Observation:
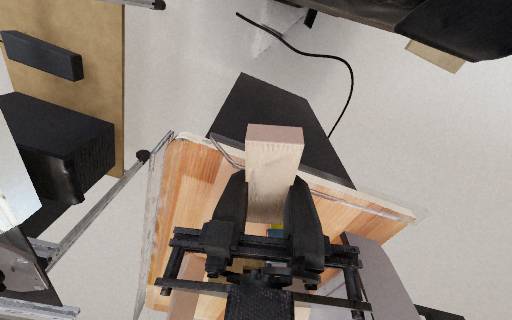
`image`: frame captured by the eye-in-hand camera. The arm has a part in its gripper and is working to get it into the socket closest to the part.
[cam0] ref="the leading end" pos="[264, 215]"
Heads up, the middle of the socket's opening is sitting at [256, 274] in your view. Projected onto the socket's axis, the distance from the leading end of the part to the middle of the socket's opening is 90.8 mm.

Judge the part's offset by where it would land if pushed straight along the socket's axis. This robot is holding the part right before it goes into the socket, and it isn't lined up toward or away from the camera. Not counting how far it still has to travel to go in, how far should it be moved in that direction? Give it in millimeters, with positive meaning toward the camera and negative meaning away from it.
+22 mm

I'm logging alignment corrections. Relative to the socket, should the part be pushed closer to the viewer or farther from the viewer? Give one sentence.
It should be pushed closer to the viewer.

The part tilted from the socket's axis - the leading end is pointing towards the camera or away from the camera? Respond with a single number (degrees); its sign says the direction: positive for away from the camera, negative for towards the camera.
+1

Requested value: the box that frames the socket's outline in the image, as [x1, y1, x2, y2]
[241, 265, 270, 284]

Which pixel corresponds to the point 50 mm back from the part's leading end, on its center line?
[268, 180]

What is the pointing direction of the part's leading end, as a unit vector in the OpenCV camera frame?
[-0.02, 0.68, 0.73]

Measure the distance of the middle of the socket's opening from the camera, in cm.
25.2 cm

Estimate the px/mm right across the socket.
0.9

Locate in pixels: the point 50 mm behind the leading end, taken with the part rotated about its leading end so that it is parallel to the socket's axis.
[267, 178]

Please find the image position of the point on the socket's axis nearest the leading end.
[258, 241]
